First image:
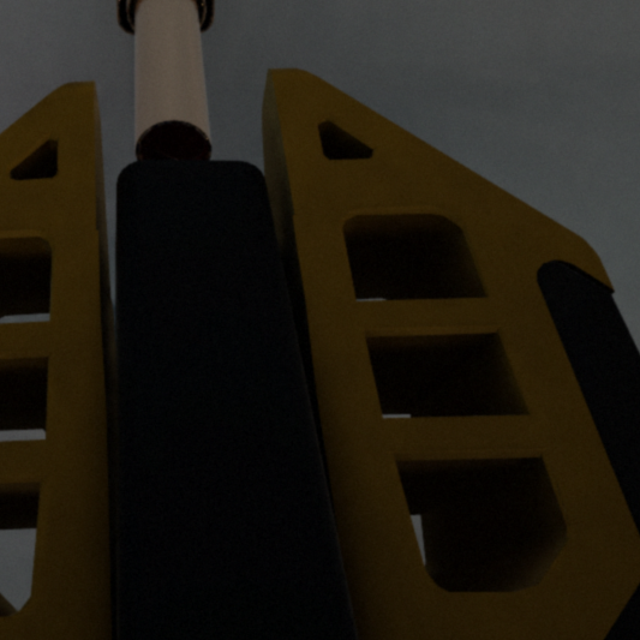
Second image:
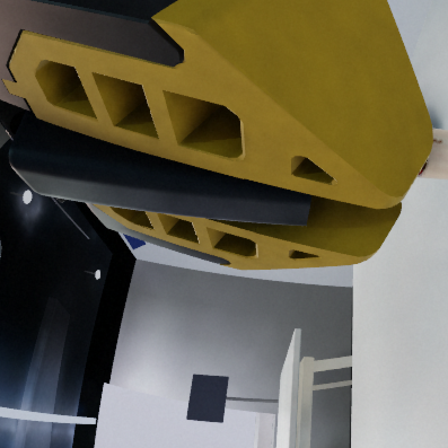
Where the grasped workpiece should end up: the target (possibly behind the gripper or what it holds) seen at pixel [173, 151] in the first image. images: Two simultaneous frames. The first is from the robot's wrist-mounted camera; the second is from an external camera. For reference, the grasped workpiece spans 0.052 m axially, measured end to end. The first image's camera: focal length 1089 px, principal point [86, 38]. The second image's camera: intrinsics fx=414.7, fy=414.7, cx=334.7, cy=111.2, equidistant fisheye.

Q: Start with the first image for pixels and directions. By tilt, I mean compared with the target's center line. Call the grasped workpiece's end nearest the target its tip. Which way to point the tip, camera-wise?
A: Toward the camera.

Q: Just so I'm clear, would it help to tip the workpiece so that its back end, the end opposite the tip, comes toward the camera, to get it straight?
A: No

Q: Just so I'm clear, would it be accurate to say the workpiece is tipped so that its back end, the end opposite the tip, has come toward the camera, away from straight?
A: Yes

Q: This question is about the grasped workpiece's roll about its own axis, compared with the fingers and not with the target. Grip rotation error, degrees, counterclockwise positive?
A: -4°

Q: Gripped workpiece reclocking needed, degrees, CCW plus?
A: +4°

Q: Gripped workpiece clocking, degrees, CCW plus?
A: -4°

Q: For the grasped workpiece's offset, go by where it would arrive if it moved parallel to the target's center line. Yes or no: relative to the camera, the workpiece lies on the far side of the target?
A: No

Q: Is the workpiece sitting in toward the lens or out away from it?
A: in

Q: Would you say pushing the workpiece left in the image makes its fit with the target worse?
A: No

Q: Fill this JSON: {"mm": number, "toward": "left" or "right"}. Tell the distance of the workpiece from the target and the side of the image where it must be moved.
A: {"mm": 1.3, "toward": "left"}
